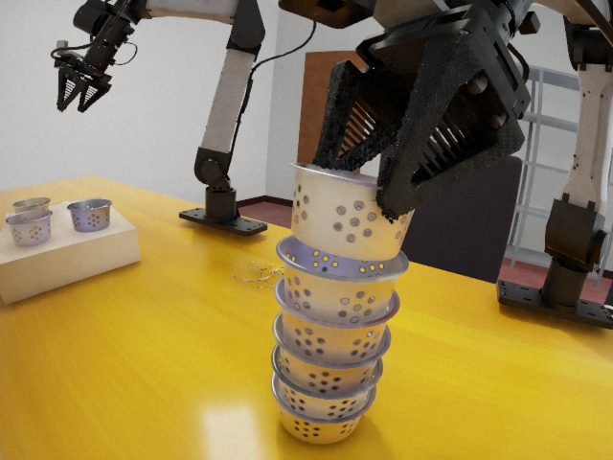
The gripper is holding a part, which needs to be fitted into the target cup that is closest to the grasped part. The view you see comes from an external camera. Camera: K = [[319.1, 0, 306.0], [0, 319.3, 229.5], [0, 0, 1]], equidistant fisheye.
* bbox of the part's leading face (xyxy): [291, 225, 396, 262]
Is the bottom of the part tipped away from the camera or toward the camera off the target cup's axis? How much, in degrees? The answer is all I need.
toward, 3°
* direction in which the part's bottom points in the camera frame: [-0.19, 0.95, 0.25]
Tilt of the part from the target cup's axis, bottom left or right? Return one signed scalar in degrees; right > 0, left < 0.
-6
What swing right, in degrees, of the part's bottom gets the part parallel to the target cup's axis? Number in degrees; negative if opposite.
6
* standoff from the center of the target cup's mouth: 5.5 mm
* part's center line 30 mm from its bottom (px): (356,187)
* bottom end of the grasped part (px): (344,241)
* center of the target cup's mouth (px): (343,250)
